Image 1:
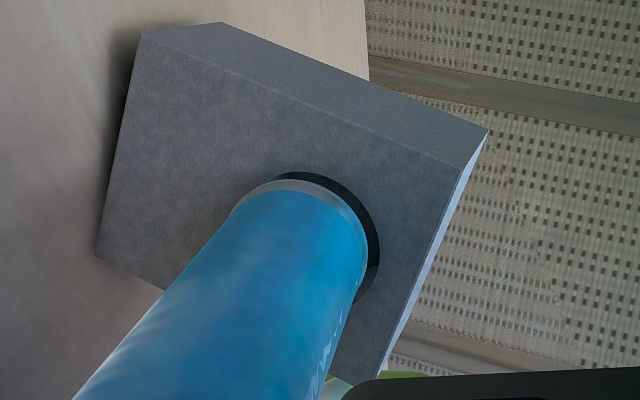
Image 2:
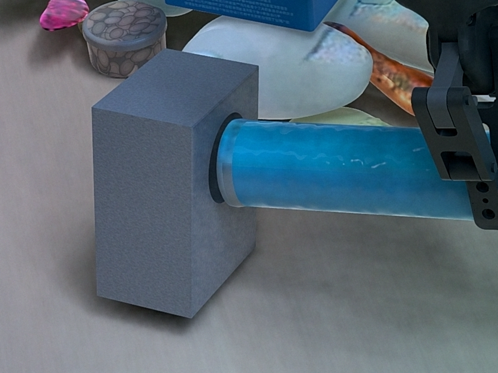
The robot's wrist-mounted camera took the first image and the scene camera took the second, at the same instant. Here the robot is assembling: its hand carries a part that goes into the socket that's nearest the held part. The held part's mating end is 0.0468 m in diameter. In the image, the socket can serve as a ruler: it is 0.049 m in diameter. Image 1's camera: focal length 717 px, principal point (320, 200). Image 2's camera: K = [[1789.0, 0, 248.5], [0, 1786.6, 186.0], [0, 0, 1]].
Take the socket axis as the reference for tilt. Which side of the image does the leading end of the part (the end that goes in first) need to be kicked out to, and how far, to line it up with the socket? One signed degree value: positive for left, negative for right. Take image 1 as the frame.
-8°

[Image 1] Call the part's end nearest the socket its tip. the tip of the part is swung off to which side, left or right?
left

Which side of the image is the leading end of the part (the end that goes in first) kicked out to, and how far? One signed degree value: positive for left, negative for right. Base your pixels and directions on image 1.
8°

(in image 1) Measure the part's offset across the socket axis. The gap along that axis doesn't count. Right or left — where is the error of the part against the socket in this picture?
Left

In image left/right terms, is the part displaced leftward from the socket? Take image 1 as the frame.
Yes

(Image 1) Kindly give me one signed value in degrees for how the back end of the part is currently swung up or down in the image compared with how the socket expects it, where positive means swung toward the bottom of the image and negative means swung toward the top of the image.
+4°

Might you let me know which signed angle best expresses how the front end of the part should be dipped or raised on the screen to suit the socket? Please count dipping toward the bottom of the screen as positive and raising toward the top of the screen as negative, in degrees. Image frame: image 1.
+4°

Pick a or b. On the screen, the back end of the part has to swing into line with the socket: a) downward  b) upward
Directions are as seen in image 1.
b
